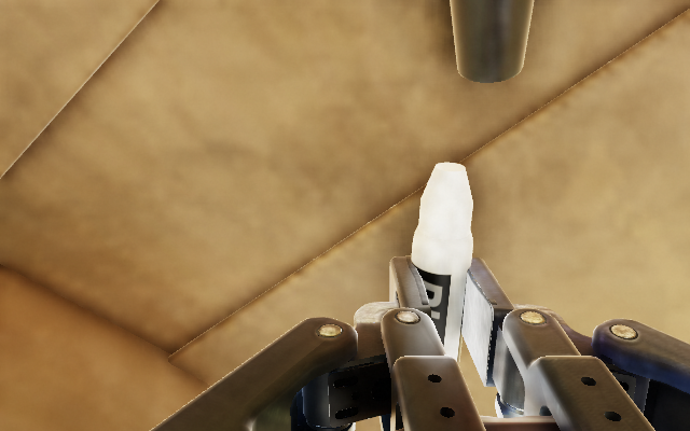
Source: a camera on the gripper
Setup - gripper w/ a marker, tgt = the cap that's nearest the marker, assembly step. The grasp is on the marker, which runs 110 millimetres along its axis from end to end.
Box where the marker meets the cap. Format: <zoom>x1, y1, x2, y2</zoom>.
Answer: <zoom>280, 0, 680, 400</zoom>
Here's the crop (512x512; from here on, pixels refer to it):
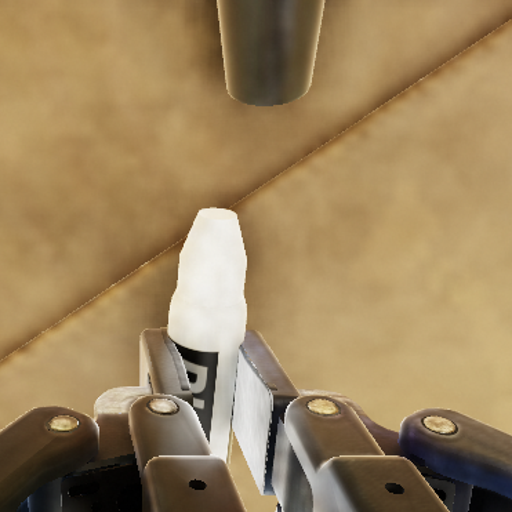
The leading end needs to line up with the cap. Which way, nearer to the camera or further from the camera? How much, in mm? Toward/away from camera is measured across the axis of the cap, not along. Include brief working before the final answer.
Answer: Leading end at x=217, y=213, cap at x=268, y=86
Gap along the axis ≈ 26.1 mm
Pushed straight in, it lands at x=214, y=100
Its miss has a component of 10.5 px nearer to the camera
Scale that way ≈ 2.4 px/mm
Offset = 10.5 / 2.4 = 4.4 mm
So: Further, 4.4 mm
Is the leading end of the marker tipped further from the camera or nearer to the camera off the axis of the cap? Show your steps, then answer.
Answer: Leading end at x=217, y=213
50 mm back along its center line: x=197, y=412
If it were straight, that would be at x=221, y=372
The difference has a component of 47.2 px nearer to the camera
At about 3.11 px/mm, that's 47.2 / 3.11 = 15.2 mm
Its rear end leans asin(15.2 / 50) = 18° that way, so its leading end points further from the camera
So: Further
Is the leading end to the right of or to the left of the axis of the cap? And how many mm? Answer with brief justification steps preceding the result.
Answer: Leading end at x=217, y=213, cap at x=268, y=86
Gap along the axis ≈ 26.1 mm
Pushed straight in, it lands at x=214, y=100
Its miss has a component of 53.6 px to the left
Scale that way ≈ 5.45 px/mm
Offset = 53.6 / 5.45 = 9.8 mm
So: Left, 9.8 mm
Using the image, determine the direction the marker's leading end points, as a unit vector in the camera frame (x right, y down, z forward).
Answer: [0.02, -0.92, -0.40]
